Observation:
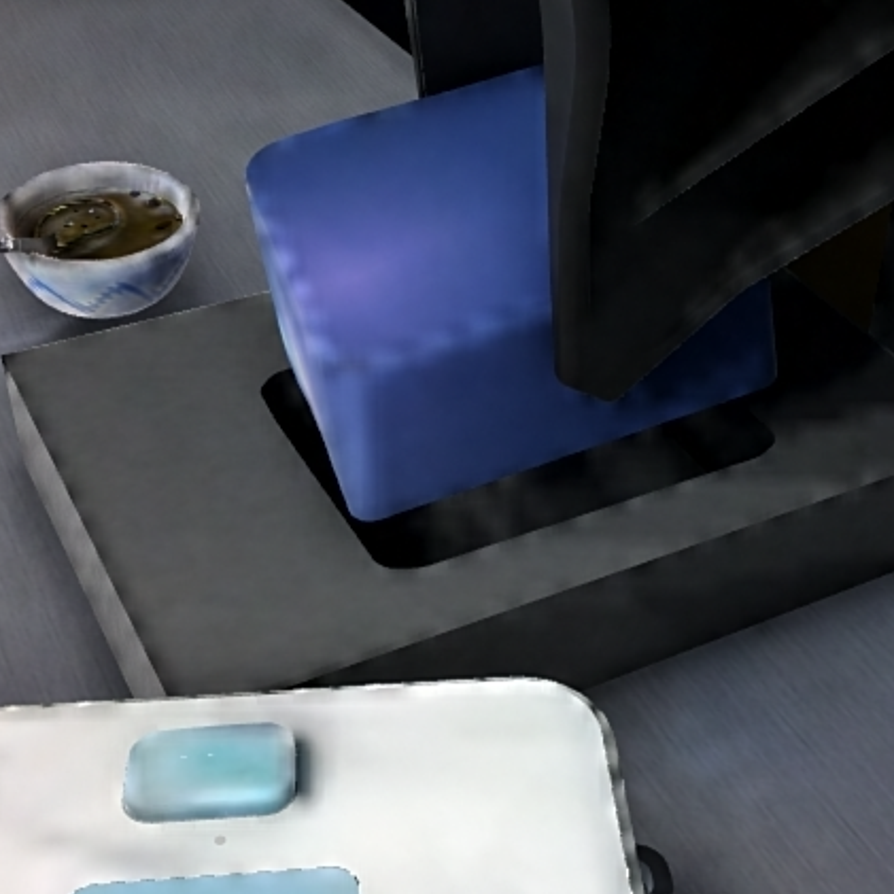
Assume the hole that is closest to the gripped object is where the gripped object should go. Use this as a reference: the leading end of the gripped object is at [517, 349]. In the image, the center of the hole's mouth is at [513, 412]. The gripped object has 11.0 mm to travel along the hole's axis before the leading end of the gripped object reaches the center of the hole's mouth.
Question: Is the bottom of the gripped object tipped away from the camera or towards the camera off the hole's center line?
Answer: Away

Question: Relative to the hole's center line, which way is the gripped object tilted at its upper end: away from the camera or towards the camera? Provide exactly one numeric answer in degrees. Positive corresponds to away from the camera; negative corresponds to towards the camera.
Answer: -9

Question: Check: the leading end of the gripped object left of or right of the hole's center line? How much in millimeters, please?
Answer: 0.5 mm right

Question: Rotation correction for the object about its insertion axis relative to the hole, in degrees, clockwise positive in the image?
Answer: -9

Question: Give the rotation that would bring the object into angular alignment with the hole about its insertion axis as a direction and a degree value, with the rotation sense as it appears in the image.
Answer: anticlockwise 9 deg

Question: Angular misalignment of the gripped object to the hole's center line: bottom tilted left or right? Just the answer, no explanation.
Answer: Right

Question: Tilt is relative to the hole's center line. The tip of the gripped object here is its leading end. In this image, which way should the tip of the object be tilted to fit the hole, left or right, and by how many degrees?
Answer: Left, 8 degrees

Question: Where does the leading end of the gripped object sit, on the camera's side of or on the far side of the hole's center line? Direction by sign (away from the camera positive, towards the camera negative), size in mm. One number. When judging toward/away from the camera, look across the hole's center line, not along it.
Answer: +3.2

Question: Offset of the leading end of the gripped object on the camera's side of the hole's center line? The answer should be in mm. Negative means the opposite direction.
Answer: -3.2

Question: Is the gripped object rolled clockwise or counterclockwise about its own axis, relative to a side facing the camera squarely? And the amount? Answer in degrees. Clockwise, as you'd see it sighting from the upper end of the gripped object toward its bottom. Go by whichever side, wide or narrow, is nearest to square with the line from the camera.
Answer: 13° counterclockwise
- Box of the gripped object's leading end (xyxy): [272, 197, 785, 533]
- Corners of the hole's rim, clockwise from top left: [247, 379], [612, 283], [788, 447], [384, 580]
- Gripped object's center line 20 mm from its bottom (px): [503, 260]
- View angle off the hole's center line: 54°
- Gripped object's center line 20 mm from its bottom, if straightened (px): [520, 248]
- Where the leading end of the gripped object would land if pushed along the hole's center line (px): [516, 401]
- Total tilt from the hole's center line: 12°
